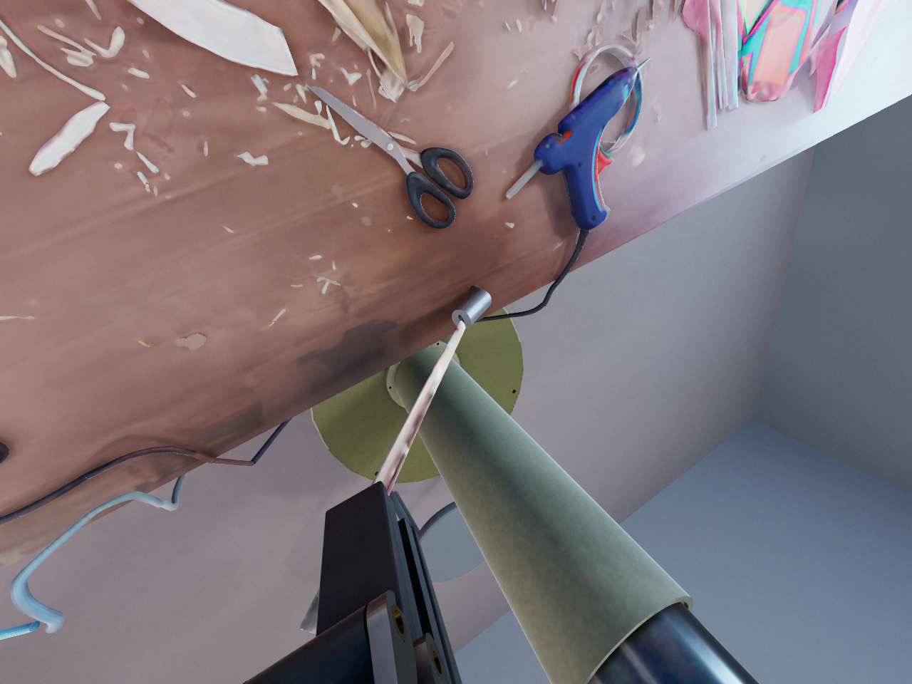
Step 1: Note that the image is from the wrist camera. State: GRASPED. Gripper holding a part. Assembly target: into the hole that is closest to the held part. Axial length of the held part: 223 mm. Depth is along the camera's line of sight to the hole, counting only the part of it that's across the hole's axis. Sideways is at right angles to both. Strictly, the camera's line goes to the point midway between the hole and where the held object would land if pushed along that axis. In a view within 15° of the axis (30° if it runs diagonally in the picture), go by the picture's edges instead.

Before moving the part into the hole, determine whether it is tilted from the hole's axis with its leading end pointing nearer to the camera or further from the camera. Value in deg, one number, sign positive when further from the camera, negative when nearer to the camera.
16.0

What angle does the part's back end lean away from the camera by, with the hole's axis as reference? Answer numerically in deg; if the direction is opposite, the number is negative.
-16.0

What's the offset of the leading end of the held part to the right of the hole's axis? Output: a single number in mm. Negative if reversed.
4.1

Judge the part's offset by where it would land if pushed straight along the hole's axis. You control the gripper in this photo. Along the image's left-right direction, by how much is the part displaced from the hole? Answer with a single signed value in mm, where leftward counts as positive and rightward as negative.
-4.1 mm

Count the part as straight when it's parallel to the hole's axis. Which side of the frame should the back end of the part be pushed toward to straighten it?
Left

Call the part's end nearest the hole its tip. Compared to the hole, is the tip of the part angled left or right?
Left.

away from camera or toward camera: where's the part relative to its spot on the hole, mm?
toward camera, 7.7 mm

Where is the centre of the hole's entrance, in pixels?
(461, 319)

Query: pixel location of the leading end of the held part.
(462, 324)

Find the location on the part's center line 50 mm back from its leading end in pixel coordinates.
(448, 352)

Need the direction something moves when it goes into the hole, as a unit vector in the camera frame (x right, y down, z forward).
[0.50, -0.53, 0.69]

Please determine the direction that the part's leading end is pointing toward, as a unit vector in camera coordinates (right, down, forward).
[0.23, -0.48, 0.85]

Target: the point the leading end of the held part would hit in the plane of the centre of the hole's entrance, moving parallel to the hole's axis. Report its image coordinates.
(468, 318)

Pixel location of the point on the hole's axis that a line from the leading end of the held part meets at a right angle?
(455, 325)
